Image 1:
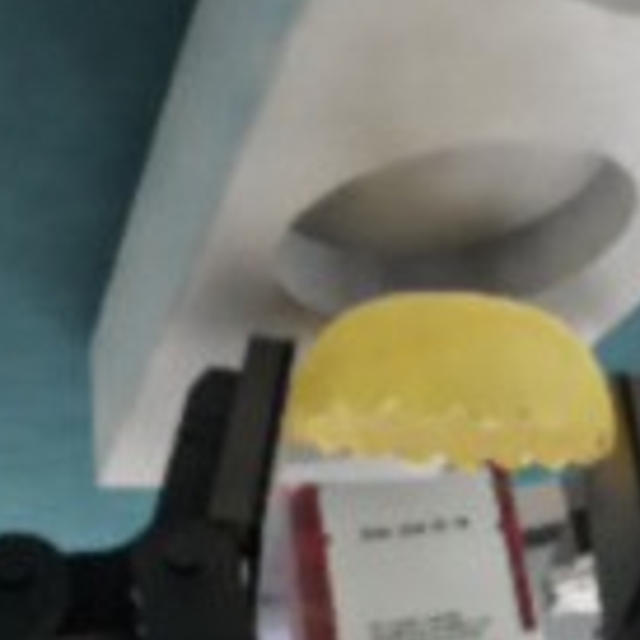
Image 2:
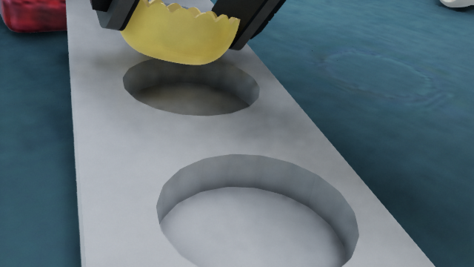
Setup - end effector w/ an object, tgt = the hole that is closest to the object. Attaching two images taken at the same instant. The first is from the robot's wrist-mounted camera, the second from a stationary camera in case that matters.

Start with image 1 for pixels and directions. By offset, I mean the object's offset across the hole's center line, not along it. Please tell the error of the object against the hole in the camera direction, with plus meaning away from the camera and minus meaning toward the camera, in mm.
+16.4 mm
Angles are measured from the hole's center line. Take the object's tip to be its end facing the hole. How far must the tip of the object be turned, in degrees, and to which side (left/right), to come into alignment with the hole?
15 degrees, left
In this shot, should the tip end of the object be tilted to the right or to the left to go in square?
It should be tilted to the left.
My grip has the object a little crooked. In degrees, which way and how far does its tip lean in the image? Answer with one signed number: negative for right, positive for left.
-15°
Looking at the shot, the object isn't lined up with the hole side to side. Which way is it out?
Left
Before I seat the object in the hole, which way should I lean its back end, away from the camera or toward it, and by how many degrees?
Toward the camera, by 7 degrees.
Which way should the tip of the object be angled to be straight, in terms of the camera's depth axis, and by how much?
Away from the camera, 7°
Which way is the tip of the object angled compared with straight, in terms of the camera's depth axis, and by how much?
Toward the camera, 7°
